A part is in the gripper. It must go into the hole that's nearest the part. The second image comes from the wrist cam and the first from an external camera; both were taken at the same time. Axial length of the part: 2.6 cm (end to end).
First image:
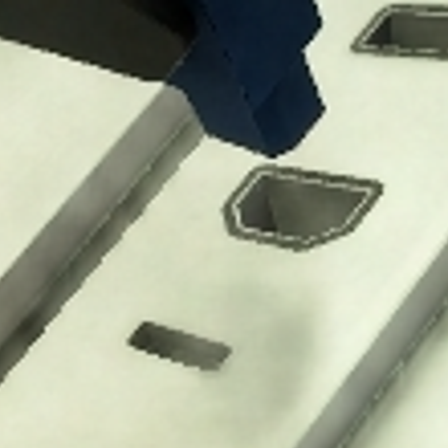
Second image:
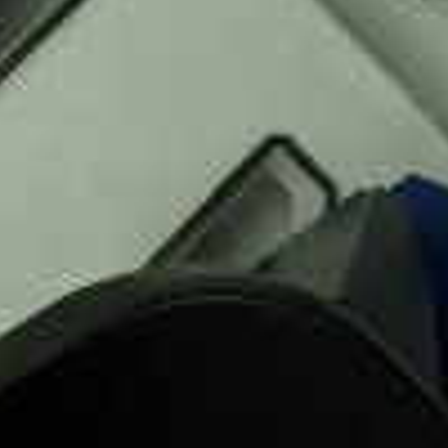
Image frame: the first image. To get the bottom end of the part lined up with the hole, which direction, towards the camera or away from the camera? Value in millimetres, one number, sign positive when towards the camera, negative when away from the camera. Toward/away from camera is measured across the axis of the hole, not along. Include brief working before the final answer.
The first image: leading end at (259, 121), hole at (293, 207)
The second image: leading end at (313, 269), hole at (252, 247)
Let g be the gap along the axis, d the offset away from the first image's camera, and s the offset to the right in the first image
s ≈ -1.3 mm
In the first image it looks 10.9 mm out along the axis: 0.81 g + 0.59 d = 10.9
In the second image it looks 6.3 mm out along the axis: 0.24 g - 0.94 d - 0.23 s = 6.3
Solving: g = 15.3 mm, d = -2.5 mm
So: -2.5
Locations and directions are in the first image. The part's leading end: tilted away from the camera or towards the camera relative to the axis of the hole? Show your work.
If it were straight, the part would be seen about 59° from end-on
It's seen about 53° from end-on
Its back end leans 59 - 53 = 6° towards the camera, so its leading end points away from the camera
So: away
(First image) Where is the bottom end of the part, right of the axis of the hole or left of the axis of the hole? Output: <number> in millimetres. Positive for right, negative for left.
-1.3
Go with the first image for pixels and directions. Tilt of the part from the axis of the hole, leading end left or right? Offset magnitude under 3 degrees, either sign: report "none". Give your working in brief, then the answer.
Leading end at (259, 121)
10 mm back along its center line: (227, 54)
If it were straight, that would be at (237, 43)
The difference has a component of 12.4 px left
At about 8.88 px/mm, that's 12.4 / 8.88 = 1.4 mm
Its back end leans asin(1.4 / 10) = 8° that way, so its leading end points right
So: right
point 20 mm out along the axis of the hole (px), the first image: (256, 70)
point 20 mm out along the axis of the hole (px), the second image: (301, 259)
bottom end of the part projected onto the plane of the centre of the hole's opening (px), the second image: (274, 259)
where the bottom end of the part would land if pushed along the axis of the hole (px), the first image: (287, 221)
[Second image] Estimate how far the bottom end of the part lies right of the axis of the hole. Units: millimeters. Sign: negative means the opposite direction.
2.5
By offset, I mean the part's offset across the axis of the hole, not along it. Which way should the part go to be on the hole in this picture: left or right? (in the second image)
left
